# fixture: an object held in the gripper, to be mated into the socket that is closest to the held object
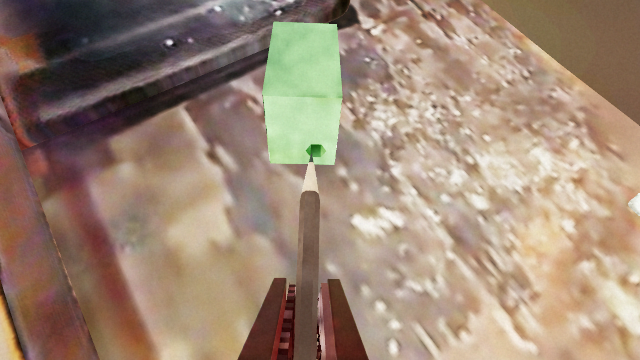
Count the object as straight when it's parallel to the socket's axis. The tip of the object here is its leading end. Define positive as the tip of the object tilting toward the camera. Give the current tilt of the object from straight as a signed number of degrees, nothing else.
15
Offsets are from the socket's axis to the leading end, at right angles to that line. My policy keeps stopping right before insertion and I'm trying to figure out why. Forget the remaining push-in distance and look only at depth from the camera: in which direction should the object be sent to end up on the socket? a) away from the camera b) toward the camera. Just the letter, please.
a
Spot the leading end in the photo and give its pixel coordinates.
(311, 153)
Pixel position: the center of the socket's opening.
(315, 150)
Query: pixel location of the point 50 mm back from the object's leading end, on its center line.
(306, 292)
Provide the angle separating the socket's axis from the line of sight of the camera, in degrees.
47°
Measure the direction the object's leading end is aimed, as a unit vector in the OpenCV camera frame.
[0.02, -0.92, 0.40]
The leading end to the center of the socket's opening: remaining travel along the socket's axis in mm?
3 mm
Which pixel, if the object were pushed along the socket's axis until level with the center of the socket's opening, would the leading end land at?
(311, 147)
